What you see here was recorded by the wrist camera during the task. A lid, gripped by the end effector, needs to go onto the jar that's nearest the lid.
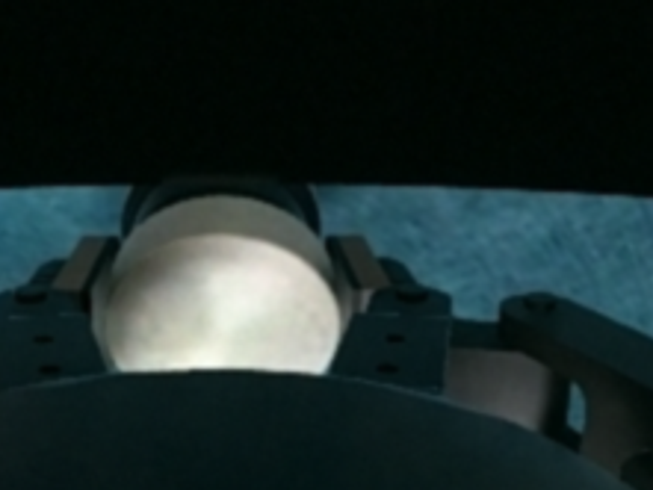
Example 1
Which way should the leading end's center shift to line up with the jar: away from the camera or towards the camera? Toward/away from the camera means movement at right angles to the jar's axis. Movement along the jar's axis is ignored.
Away
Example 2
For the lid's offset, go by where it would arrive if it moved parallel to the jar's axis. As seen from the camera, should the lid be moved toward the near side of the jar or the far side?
far
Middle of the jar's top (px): (219, 270)
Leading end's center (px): (222, 289)
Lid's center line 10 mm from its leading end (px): (222, 324)
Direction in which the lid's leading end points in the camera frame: [-0.02, -0.44, 0.90]
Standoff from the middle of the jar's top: 8.8 mm
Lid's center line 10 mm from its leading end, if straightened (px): (222, 323)
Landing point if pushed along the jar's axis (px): (223, 261)
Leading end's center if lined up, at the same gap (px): (219, 298)
